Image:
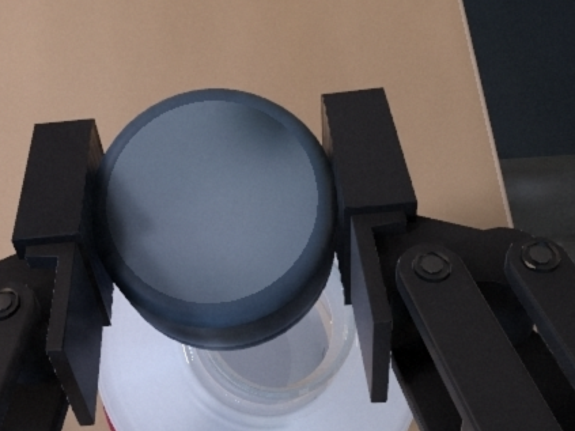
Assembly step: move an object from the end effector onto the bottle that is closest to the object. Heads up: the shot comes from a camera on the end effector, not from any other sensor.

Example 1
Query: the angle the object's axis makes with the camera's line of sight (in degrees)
17 degrees
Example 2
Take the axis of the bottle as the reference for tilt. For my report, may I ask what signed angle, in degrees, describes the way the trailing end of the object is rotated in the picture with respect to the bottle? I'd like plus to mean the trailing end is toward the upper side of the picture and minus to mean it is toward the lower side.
+6°
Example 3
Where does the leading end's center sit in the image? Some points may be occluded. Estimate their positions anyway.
(223, 237)
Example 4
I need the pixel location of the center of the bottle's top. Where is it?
(278, 313)
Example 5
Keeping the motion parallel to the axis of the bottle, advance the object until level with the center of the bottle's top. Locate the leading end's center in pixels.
(219, 256)
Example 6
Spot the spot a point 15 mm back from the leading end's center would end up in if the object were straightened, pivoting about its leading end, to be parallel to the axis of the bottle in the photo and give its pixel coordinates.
(227, 215)
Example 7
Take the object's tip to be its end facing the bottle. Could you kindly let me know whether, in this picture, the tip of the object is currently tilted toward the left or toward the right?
The tip is tilted toward the right.
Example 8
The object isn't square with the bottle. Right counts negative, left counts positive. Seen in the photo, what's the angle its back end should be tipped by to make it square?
-7°
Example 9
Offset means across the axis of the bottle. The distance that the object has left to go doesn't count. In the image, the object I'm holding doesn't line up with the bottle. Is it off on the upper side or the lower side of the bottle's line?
upper
